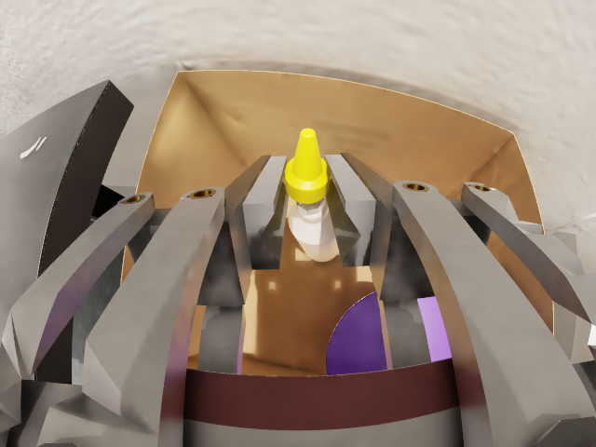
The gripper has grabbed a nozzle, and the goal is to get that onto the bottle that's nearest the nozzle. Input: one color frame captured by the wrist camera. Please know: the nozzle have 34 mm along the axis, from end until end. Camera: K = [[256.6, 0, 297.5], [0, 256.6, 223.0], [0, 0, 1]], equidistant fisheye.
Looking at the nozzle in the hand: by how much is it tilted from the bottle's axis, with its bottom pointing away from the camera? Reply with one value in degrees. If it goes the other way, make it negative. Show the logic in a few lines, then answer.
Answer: If it were straight, the nozzle would be seen about 25° from end-on
It's seen about 35° from end-on
Its back end leans 35 - 25 = 10° further from the camera, so its bottom points nearer to the camera
Answer: -10
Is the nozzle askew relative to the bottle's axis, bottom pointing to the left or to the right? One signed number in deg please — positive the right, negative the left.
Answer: -10
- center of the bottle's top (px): [309, 196]
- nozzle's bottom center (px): [307, 186]
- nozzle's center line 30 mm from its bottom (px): [307, 139]
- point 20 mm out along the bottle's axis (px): [304, 179]
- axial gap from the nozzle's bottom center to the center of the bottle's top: 13.9 mm
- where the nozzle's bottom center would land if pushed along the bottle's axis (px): [310, 197]
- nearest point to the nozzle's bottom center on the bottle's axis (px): [306, 185]
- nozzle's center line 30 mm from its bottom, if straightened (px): [297, 152]
